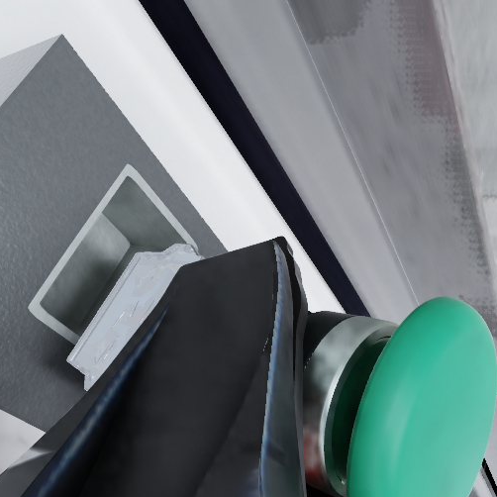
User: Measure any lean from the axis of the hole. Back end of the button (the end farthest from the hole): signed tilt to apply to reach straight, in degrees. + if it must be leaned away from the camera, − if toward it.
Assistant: 6°
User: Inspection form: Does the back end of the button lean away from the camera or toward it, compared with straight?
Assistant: The back end leans 6° toward the camera.
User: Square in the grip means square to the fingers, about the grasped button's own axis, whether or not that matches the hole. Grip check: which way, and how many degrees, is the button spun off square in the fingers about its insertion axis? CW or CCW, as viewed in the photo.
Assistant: CCW 6°
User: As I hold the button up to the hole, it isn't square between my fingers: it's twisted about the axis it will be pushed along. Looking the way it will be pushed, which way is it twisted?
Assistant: Counterclockwise
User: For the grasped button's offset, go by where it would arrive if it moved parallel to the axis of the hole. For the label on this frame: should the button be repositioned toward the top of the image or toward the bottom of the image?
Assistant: Top
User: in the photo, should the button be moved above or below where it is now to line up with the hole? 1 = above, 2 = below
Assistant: 1
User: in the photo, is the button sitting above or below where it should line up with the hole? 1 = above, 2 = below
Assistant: 2
